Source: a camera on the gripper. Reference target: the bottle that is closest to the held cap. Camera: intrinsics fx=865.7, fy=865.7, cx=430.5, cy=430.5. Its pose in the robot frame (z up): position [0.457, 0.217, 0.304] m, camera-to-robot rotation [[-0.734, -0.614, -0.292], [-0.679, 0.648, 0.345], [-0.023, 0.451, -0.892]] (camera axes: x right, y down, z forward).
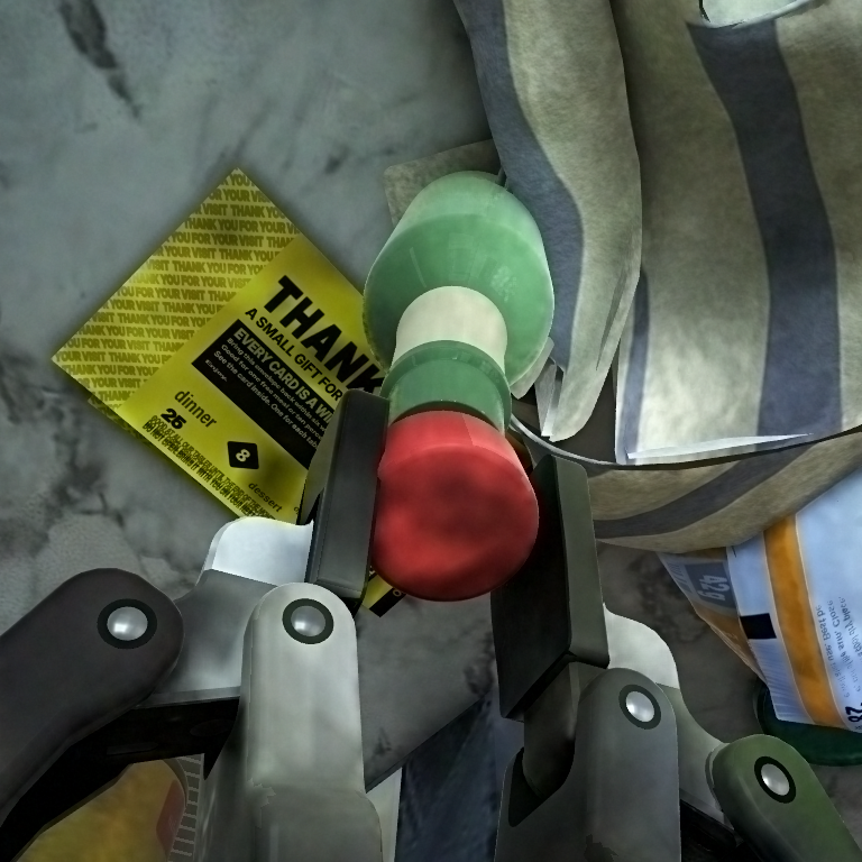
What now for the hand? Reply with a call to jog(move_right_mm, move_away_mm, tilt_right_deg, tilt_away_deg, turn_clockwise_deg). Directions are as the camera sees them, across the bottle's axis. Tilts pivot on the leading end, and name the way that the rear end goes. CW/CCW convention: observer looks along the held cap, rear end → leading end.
jog(0.3, 0.3, -7, 5, 0)
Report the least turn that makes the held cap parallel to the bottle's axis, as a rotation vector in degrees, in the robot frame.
[-8, 2, 0]
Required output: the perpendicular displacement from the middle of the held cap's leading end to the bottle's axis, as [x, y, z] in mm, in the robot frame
[-0.4, 0.0, 0.0]
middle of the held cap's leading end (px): [439, 488]
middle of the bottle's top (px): [442, 457]
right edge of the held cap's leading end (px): [523, 486]
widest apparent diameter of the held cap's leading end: 168 px
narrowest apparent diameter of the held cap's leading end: 150 px
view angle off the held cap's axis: 26°
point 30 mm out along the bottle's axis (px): [439, 564]
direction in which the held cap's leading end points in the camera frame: [-0.09, -0.37, 0.92]
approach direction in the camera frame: [0.02, -0.45, 0.89]
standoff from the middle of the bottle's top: 10.3 mm
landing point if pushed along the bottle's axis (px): [440, 456]
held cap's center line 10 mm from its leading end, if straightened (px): [438, 523]
